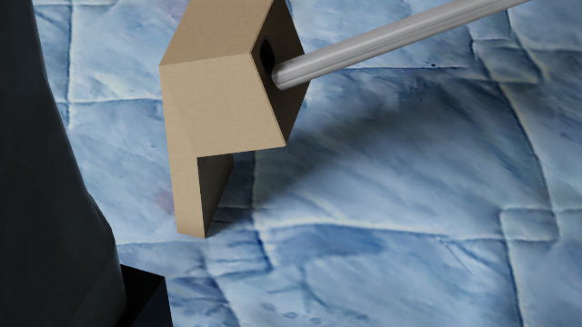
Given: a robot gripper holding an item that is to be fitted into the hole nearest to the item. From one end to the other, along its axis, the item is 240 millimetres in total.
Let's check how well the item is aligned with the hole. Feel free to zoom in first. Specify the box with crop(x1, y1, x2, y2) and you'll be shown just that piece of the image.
crop(240, 20, 370, 150)
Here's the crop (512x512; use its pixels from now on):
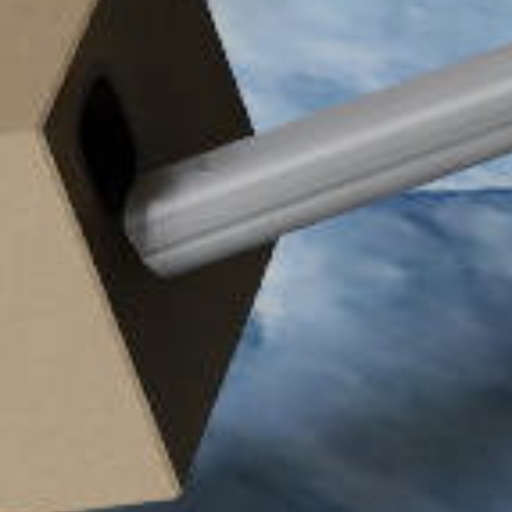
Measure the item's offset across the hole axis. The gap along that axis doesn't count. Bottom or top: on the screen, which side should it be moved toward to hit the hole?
top
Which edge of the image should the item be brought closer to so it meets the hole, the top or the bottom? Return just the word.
top
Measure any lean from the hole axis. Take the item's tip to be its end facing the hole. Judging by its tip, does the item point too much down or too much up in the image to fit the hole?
down
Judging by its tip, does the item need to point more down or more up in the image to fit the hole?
up
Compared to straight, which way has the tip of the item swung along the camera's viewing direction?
Away from the camera
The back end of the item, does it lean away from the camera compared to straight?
No
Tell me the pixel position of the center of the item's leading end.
(144, 230)
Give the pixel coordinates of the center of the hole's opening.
(107, 145)
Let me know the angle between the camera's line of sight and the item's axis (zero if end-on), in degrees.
65.2
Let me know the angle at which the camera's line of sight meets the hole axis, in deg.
68.3
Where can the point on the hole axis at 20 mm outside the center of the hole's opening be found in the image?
(344, 112)
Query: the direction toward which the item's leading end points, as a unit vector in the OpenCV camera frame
[-0.86, 0.29, 0.42]
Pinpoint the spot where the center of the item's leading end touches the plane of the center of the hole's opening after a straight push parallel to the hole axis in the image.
(127, 232)
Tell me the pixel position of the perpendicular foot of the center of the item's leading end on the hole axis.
(125, 143)
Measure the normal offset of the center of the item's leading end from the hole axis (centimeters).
0.7
